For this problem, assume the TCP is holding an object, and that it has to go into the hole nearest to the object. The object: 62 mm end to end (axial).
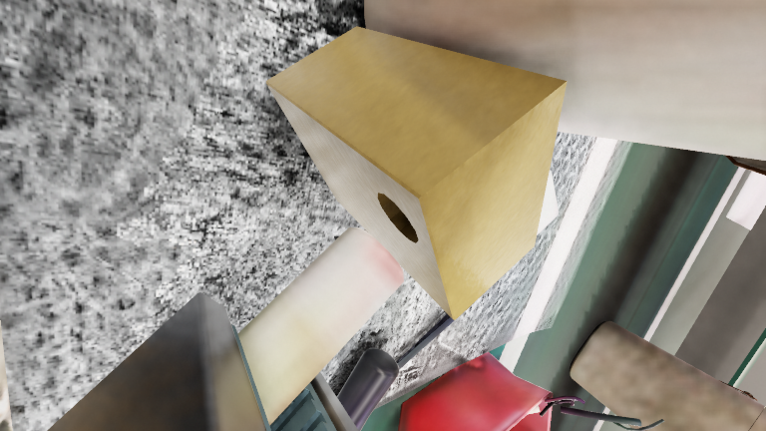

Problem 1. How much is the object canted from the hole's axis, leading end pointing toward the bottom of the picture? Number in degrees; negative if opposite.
-6.2
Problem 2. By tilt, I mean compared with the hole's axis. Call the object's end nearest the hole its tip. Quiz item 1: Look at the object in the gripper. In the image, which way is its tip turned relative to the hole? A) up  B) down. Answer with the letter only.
A
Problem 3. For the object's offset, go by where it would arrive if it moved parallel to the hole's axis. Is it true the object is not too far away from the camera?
Yes
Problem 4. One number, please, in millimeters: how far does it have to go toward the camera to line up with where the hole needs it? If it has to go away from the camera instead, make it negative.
-19.7 mm
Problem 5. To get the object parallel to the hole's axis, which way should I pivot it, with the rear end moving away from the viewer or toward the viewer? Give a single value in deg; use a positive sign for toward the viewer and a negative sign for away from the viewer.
-1.1
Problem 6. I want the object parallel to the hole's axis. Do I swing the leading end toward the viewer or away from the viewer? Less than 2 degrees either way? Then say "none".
none
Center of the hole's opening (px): [397, 218]
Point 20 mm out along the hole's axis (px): [329, 272]
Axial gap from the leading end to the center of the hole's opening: 10.4 mm
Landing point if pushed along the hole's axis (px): [426, 212]
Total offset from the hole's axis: 20.0 mm
